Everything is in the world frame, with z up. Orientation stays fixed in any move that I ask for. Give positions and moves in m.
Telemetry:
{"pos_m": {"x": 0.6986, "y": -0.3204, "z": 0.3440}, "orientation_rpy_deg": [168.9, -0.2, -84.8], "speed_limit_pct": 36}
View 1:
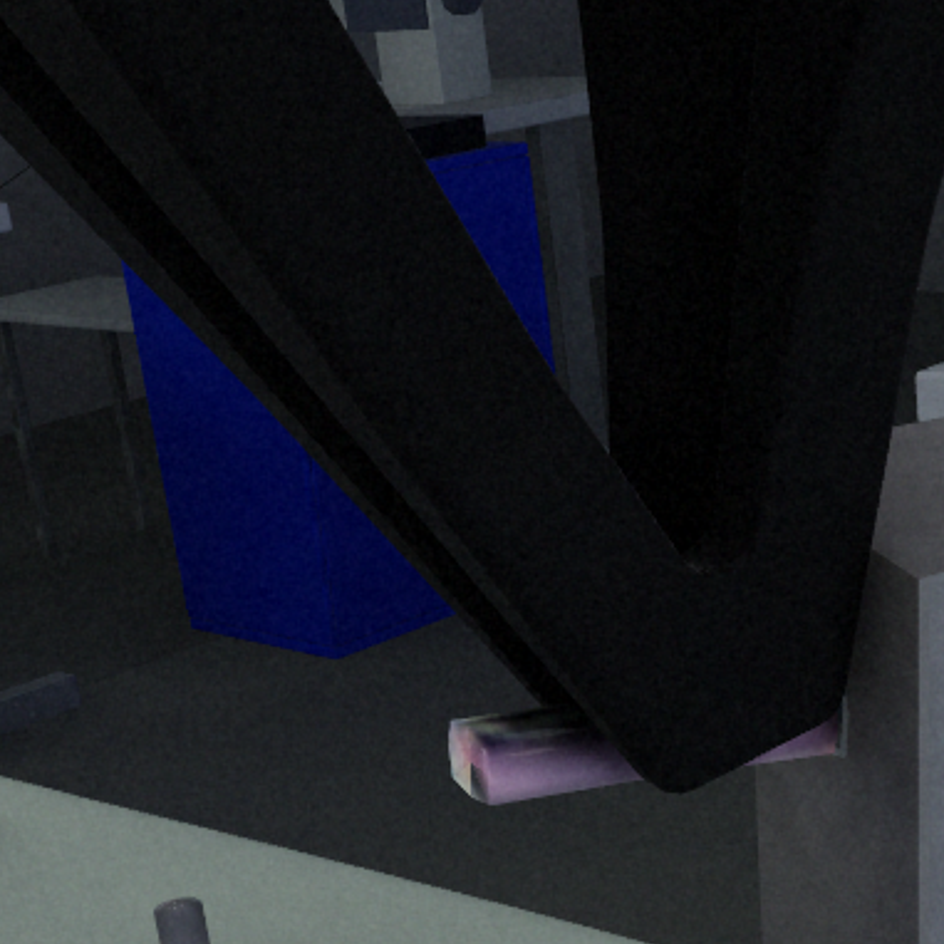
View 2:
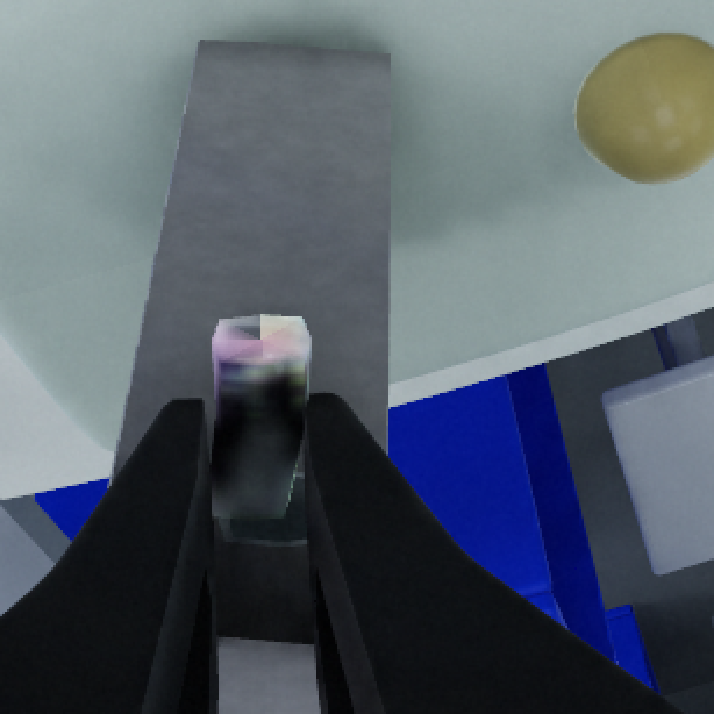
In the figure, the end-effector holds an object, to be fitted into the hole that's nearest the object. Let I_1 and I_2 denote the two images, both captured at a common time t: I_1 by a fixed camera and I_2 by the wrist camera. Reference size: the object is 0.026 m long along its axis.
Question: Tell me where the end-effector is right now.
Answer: {"x": 0.6986, "y": -0.3204, "z": 0.3440}
